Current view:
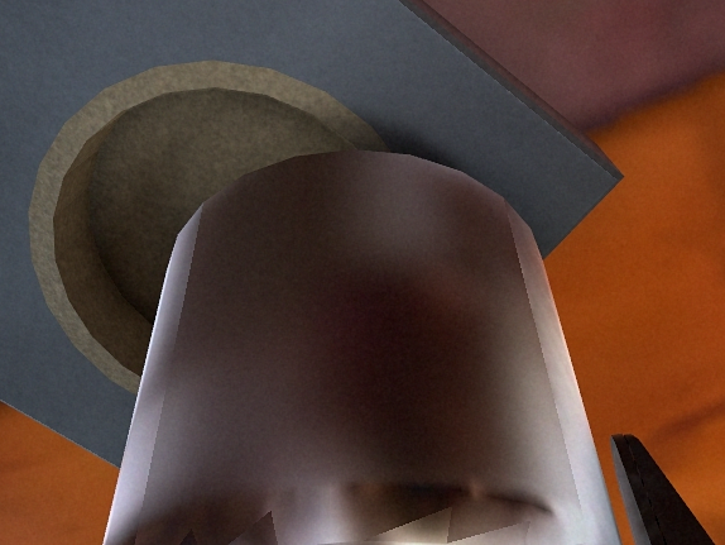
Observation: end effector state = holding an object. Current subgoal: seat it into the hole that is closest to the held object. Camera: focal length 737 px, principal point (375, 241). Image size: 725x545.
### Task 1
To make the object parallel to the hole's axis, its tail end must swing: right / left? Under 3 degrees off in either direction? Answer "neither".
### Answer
Left

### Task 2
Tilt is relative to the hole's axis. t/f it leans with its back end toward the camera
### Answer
false

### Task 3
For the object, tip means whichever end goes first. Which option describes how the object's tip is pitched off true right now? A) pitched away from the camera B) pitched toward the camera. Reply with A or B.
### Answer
B

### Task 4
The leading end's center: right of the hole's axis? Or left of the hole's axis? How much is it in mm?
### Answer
Right, 19.6 mm

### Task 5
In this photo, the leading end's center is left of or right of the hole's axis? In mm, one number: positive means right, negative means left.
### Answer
19.6

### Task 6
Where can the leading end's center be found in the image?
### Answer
(357, 299)

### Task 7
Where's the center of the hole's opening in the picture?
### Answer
(229, 263)

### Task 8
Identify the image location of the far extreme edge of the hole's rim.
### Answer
(193, 401)

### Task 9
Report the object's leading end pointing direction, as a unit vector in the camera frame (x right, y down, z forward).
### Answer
[-0.03, -0.69, 0.72]

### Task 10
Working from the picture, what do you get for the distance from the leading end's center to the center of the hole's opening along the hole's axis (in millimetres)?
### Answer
9.3 mm

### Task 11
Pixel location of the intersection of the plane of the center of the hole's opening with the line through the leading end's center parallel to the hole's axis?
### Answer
(360, 270)

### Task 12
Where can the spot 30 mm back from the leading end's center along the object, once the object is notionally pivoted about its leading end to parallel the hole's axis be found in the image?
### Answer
(341, 435)

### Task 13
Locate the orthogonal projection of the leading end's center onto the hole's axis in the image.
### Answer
(215, 291)
